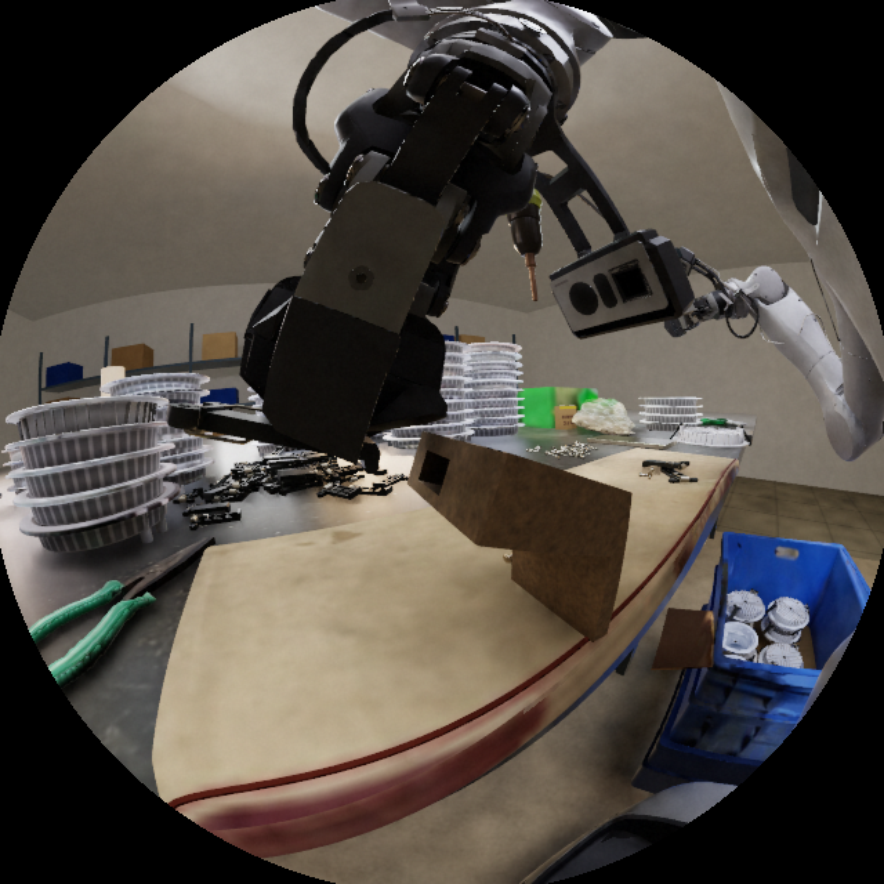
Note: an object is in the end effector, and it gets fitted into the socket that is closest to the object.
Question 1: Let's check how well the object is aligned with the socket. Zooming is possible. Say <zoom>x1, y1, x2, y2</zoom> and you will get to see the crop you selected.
<zoom>100, 260, 480, 640</zoom>
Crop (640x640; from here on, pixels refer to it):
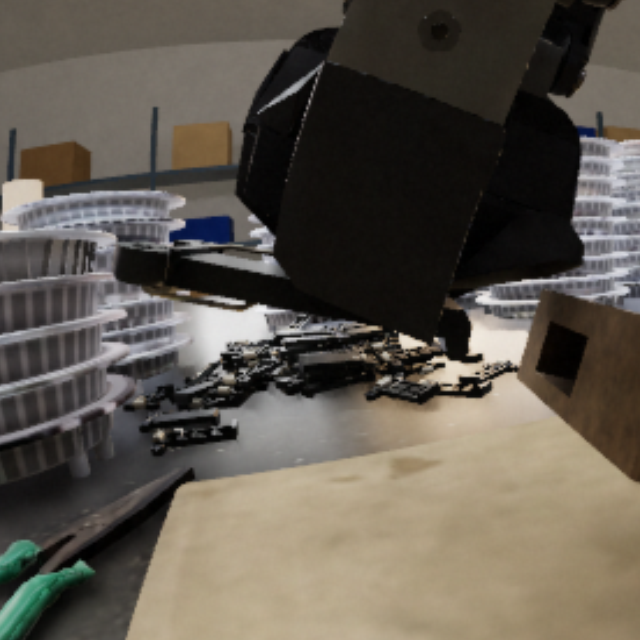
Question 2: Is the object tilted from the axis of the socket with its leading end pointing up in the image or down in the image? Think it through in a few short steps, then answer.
Leading end at (462, 328)
30 mm back along its center line: (262, 291)
If it were straight, that would be at (265, 272)
The difference has a component of 19.6 px down in the image
At about 7.18 px/mm, that's 19.6 / 7.18 = 2.7 mm
Its rear end leans asin(2.7 / 30) = 5° that way, so its leading end points up in the image
=> up
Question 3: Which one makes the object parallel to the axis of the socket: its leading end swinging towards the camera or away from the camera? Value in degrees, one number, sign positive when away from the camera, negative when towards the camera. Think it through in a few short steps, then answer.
If it were straight, the object would be seen about 79° from end-on
It's seen about 80° from end-on
Its rear end leans 80 - 79 = 1° away from the camera, so its leading end points towards the camera
=> 1
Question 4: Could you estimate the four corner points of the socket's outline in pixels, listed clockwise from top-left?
(550, 320), (588, 337), (570, 398), (535, 371)
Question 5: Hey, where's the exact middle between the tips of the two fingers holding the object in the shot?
(362, 309)
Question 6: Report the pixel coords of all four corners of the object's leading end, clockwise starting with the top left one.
(460, 299), (475, 313), (466, 363), (452, 341)
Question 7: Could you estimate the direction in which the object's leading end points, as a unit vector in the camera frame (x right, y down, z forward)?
[0.91, 0.18, 0.37]
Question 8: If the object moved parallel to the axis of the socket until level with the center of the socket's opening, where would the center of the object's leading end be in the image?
(559, 354)
